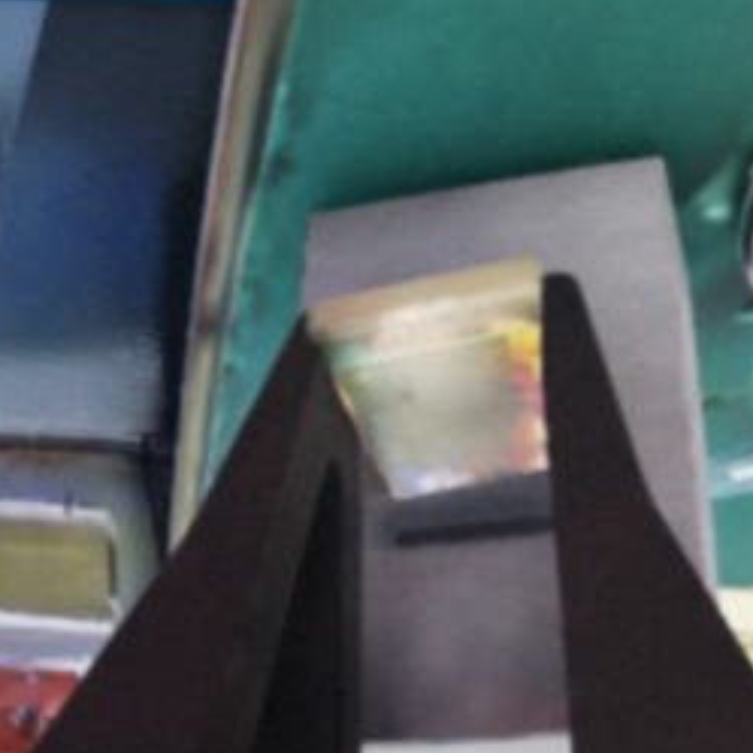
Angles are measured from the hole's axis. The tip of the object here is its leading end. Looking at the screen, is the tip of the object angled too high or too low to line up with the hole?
Too low
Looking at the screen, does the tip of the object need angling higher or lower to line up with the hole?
Higher
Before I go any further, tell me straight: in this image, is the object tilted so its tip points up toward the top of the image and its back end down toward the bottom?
No
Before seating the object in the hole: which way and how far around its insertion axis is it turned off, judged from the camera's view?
counterclockwise 7°
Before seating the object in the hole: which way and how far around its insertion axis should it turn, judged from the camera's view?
clockwise 7°
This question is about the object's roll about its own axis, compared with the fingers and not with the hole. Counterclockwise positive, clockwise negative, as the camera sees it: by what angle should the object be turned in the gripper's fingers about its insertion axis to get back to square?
-7°
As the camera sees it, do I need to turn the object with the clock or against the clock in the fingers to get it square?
with
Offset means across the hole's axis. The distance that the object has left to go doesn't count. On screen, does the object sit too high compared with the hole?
Yes
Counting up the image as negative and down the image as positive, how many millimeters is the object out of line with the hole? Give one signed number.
-2.7 mm
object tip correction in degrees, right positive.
3
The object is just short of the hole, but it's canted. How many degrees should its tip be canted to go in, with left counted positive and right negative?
-3°
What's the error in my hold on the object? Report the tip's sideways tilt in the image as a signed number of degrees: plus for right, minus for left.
-3°
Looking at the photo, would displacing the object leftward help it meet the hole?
Yes
